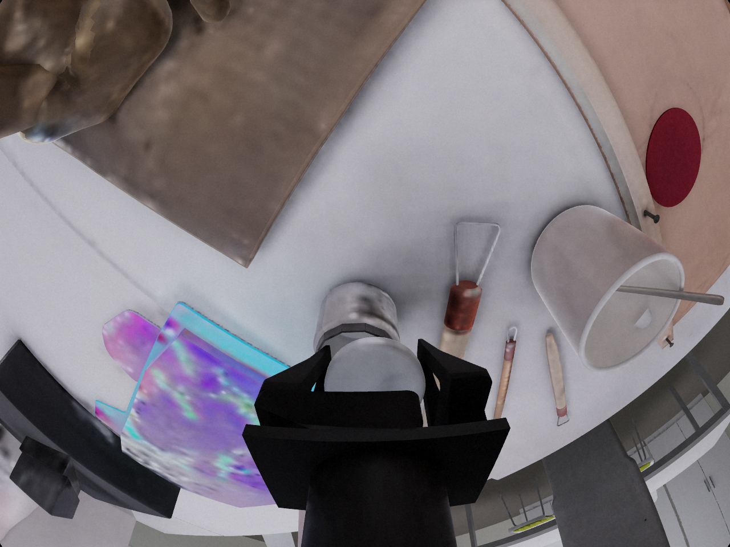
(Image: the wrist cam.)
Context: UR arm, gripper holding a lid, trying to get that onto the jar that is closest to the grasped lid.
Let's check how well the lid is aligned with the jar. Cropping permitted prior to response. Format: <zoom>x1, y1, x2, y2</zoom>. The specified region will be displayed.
<zoom>300, 270, 530, 500</zoom>
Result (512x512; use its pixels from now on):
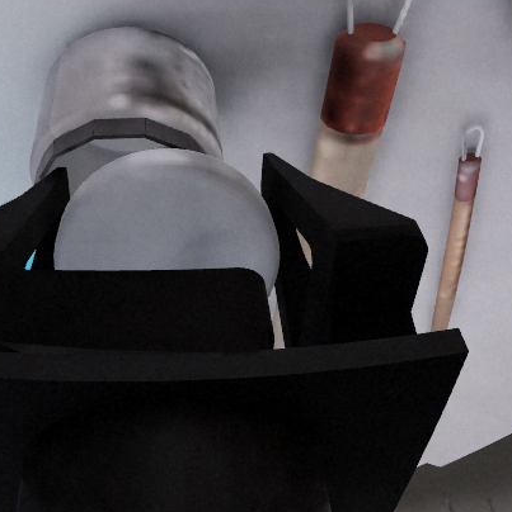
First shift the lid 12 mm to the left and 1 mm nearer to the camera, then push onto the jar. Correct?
Not yet. Tilt the lid's rear end 22° further from the camera, pivoting on its leading end. Then make that move, and push it straight on.
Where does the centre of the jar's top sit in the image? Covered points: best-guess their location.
(126, 201)
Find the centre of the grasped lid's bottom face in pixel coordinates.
(166, 248)
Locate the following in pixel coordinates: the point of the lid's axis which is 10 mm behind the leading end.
(167, 266)
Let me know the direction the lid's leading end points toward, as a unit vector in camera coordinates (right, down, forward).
[0.01, -0.16, 0.99]
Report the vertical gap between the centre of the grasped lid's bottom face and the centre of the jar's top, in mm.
17 mm
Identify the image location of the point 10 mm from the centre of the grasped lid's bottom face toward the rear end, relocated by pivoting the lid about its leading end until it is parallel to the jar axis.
(167, 276)
